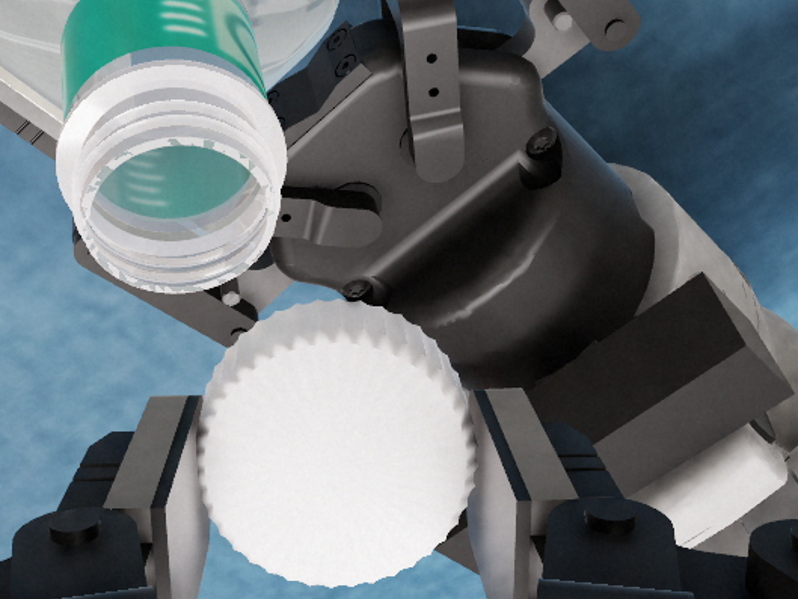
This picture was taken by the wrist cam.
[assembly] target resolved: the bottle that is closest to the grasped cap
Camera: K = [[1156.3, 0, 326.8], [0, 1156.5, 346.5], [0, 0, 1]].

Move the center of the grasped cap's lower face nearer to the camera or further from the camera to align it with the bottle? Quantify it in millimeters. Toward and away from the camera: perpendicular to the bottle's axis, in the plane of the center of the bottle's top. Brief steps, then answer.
Leading end at (334, 424), bottle at (179, 219)
Gap along the axis ≈ 38.1 mm
Pushed straight on, it lands at (294, 251)
Its miss has a component of 50.2 px further from the camera
Scale that way ≈ 4.97 px/mm
Offset = 50.2 / 4.97 = 10.1 mm
Final answer: 10.1 mm nearer
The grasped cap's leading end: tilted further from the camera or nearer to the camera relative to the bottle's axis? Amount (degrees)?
26 degrees further
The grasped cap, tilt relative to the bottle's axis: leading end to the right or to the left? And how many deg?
6 degrees right
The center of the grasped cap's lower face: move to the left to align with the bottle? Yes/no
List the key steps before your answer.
Leading end at (334, 424), bottle at (179, 219)
Gap along the axis ≈ 38.1 mm
Pushed straight on, it lands at (294, 251)
Its miss has a component of 107.7 px to the right
Scale that way ≈ 6.34 px/mm
Offset = 107.7 / 6.34 = 17.0 mm
Final answer: Yes
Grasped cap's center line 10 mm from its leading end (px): (335, 454)
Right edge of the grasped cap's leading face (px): (466, 405)
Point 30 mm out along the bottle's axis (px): (195, 353)
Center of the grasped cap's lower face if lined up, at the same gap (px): (201, 396)
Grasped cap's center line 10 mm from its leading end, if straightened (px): (346, 480)
